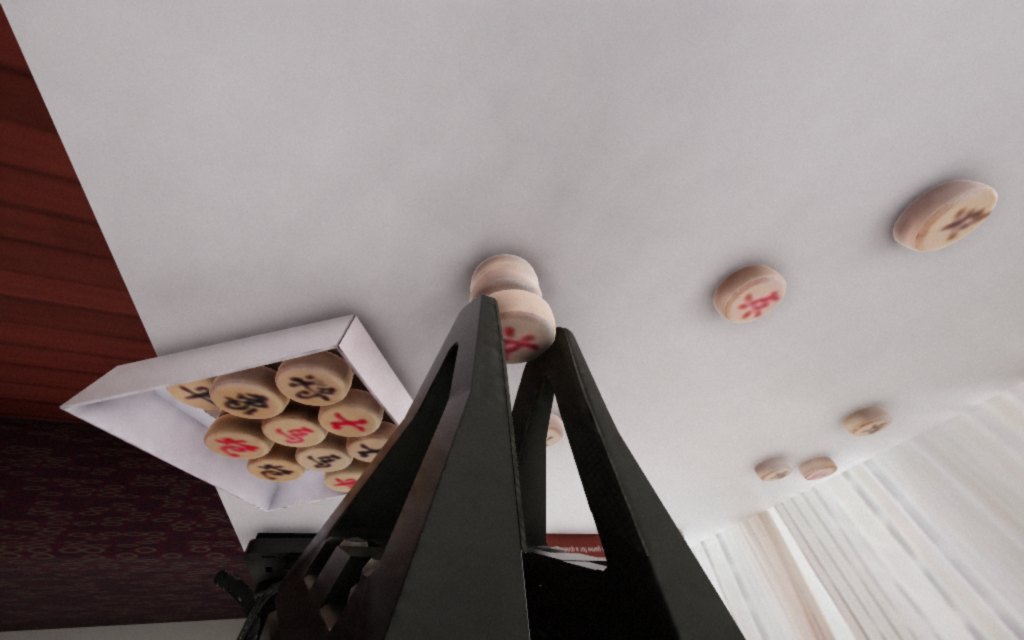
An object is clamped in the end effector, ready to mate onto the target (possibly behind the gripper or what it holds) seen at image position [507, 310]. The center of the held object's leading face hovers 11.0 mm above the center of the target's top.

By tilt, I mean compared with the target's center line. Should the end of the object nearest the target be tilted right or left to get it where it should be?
left
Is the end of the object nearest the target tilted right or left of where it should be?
right
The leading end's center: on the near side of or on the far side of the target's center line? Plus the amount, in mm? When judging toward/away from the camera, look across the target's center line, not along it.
6.1 mm to the near side
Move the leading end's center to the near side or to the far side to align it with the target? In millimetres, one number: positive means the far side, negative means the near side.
+6.1
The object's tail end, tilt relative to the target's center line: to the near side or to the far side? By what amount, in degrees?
7 deg to the far side
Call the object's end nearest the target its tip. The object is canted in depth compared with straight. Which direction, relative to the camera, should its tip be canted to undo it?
Away from the camera
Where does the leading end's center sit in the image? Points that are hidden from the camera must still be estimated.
(511, 317)
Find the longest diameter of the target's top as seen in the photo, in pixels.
71
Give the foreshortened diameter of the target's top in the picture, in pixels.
55
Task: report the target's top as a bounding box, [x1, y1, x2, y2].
[471, 281, 542, 336]
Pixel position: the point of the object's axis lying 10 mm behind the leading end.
(513, 341)
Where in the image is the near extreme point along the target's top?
(502, 281)
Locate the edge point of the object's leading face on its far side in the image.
(514, 342)
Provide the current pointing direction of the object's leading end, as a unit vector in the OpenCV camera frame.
[-0.06, -0.74, 0.67]
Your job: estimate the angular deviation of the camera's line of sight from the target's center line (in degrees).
39
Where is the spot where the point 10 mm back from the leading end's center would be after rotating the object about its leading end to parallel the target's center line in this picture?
(514, 338)
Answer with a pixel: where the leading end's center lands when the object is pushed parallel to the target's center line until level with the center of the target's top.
(508, 296)
